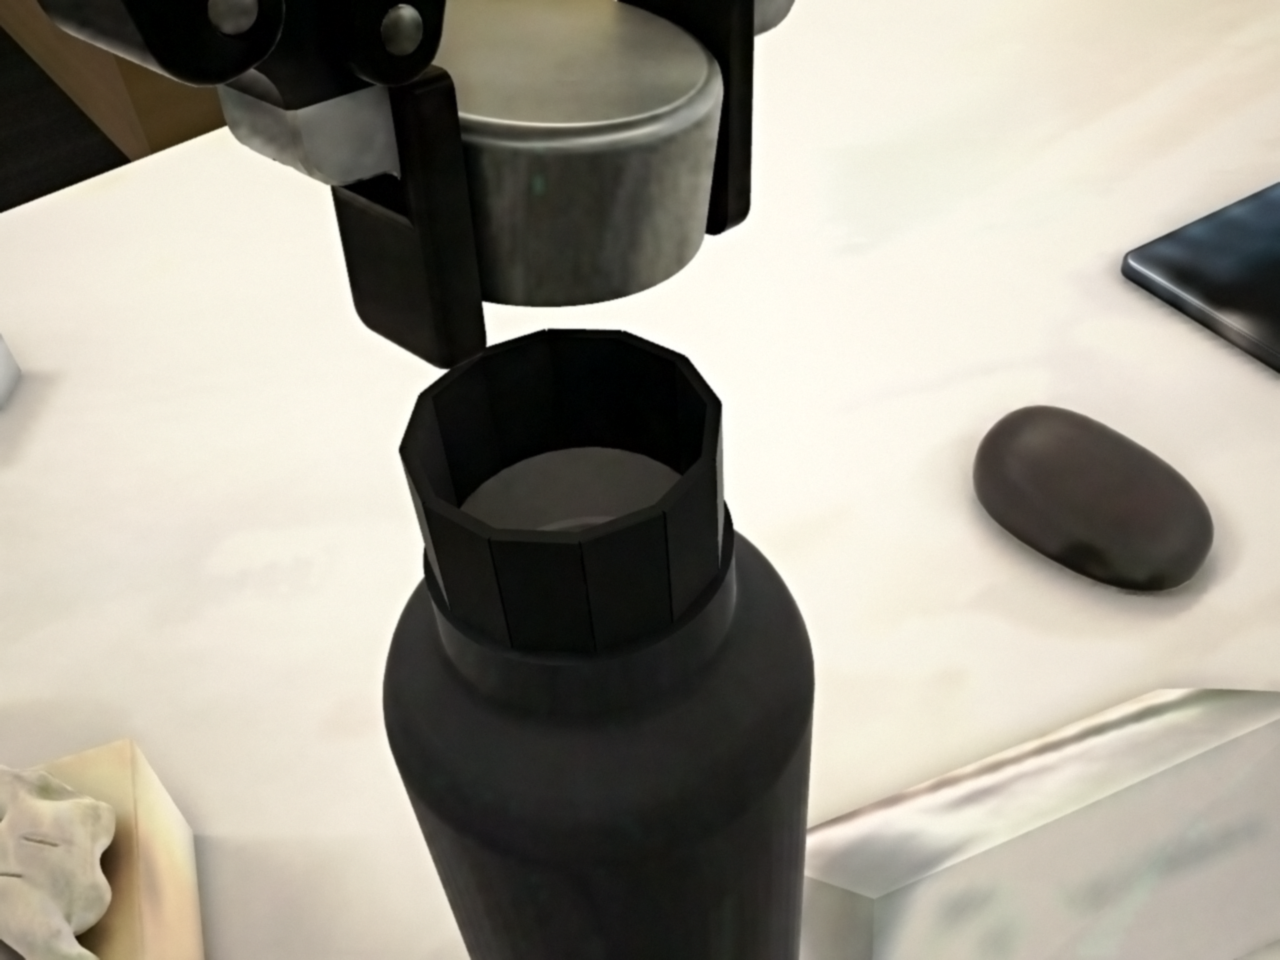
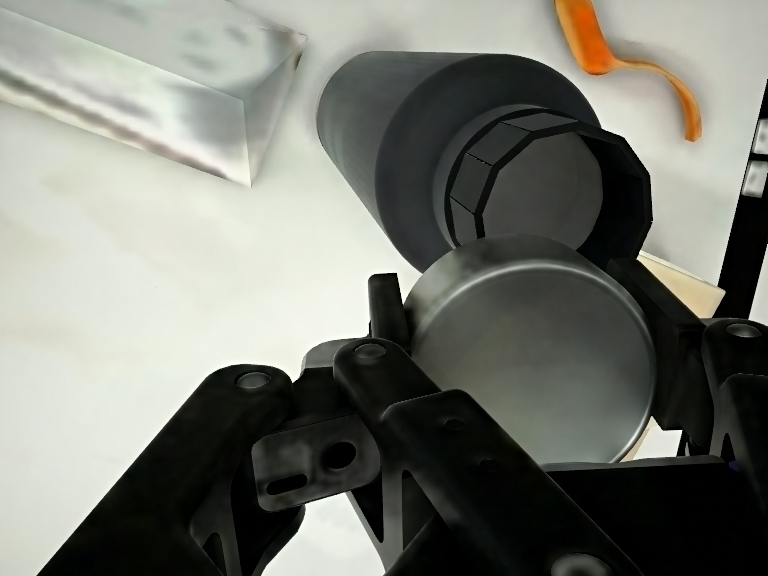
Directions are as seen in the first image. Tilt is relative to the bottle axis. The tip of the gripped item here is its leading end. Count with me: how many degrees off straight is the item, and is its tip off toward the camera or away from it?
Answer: 2.7 degrees, toward the camera.
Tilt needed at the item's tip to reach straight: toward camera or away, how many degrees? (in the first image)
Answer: Away, 2.7°
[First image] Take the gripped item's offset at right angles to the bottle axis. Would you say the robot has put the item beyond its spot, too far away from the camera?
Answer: Yes
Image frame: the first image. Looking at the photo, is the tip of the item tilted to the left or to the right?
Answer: To the left.
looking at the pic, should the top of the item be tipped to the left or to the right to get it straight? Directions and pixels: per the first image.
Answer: left
